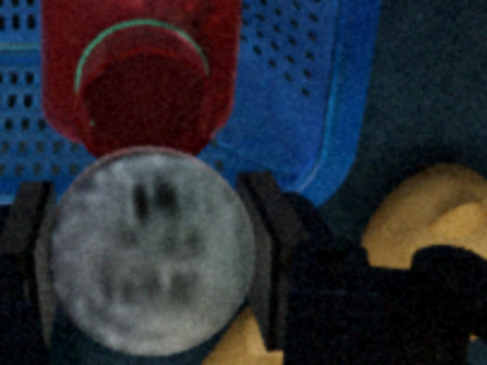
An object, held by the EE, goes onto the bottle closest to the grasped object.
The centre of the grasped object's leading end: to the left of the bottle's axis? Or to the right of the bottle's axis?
left
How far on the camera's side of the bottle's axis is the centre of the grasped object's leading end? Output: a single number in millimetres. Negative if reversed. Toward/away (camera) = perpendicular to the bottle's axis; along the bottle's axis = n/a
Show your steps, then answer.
Leading end at (148,243), bottle at (146,114)
Gap along the axis ≈ 33.3 mm
Pushed straight on, it lands at (140,165)
Its miss has a component of 50.2 px further from the camera
Scale that way ≈ 3.7 px/mm
Offset = 50.2 / 3.7 = 13.6 mm
Answer: -13.6
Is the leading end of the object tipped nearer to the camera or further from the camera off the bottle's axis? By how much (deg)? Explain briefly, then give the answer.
Leading end at (148,243)
10 mm back along its center line: (150,251)
If it were straight, that would be at (151,272)
The difference has a component of 18.0 px nearer to the camera
At about 4.14 px/mm, that's 18.0 / 4.14 = 4.3 mm
Its rear end leans asin(4.3 / 10) = 25° that way, so its leading end points further from the camera
Answer: further, 25°
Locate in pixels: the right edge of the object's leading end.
(243,231)
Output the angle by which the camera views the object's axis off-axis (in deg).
9°
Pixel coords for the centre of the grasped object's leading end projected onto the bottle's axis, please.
(155,185)
